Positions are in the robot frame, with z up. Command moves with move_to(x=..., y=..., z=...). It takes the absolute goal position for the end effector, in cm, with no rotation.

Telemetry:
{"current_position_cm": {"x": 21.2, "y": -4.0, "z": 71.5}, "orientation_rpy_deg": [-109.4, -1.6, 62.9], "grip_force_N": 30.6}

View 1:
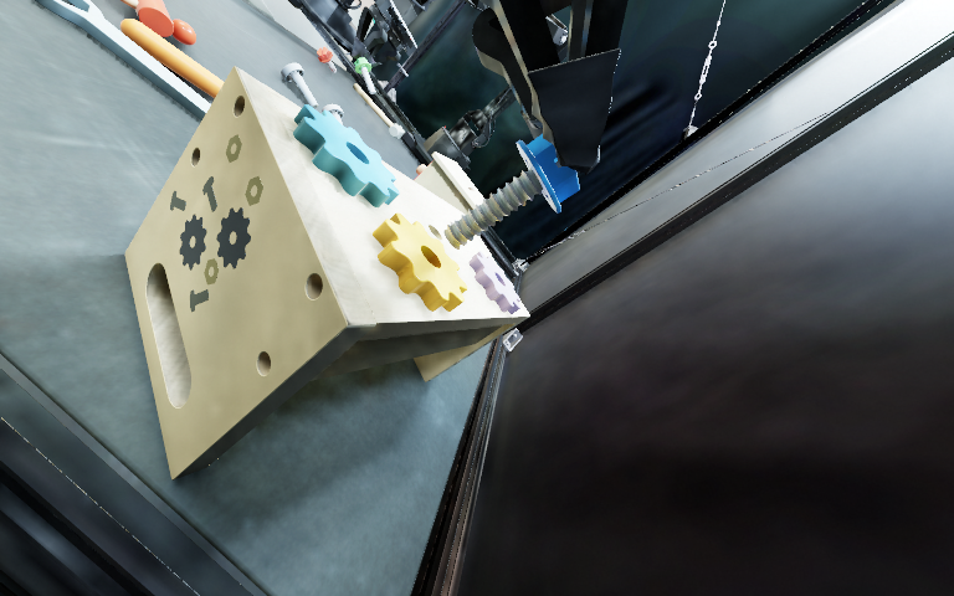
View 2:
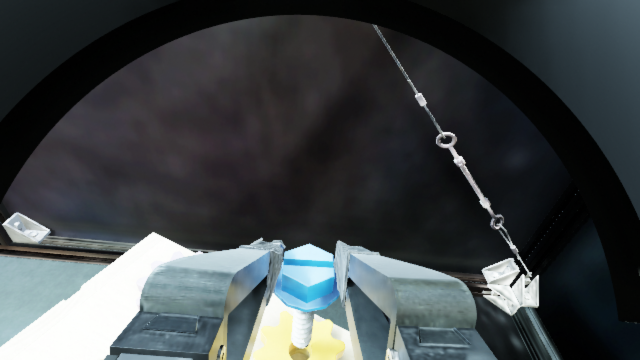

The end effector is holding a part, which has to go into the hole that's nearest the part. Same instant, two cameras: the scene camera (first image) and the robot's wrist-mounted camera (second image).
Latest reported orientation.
[-109.4, -1.6, 62.9]
